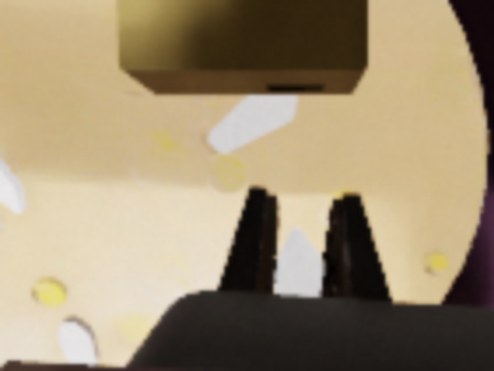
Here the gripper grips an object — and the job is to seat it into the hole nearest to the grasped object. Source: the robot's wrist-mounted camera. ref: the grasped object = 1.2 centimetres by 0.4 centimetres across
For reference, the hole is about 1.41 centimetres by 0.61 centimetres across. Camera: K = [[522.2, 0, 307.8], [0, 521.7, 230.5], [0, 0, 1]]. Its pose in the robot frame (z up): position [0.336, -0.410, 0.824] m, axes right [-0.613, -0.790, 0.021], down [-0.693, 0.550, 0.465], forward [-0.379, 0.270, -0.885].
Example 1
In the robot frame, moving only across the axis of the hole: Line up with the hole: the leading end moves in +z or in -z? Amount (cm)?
Can't tell exactly from this view: probably between 1.1 cm -z and 0.9 cm +z. A closer look or another angle would help.
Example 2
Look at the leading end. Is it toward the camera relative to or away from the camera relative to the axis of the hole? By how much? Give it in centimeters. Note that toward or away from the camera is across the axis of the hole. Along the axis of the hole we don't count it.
Can't tell exactly from this view: somewhere between 1.6 cm toward and 0.2 cm away. I'd look again from closer, or from another side.
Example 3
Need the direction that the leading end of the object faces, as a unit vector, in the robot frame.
[0.75, -0.54, -0.39]
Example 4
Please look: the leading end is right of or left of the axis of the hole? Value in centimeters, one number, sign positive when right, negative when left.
0.0
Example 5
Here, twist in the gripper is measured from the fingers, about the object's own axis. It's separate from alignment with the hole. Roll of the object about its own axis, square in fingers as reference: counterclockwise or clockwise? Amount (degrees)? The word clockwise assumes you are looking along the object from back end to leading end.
Can't tell exactly from this view: probably between 19° clockwise and 14° counterclockwise. A closer look or another angle would help.
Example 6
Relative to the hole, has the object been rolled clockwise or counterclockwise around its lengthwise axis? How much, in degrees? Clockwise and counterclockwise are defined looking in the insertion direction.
Unclear from this view: somewhere between 22° clockwise and 11° counterclockwise. A closer look or another angle would help.
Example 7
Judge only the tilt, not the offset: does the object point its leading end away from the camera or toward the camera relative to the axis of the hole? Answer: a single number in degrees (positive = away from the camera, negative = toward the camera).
-1
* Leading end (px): (296, 228)
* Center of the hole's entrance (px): (295, 88)
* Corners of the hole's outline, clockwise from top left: (266, 85), (324, 85), (322, 90), (267, 90)
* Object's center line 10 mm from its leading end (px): (297, 269)
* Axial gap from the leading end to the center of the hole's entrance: 3.5 cm
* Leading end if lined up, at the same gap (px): (296, 226)
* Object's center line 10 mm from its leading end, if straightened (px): (296, 269)
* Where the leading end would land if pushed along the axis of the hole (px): (294, 80)
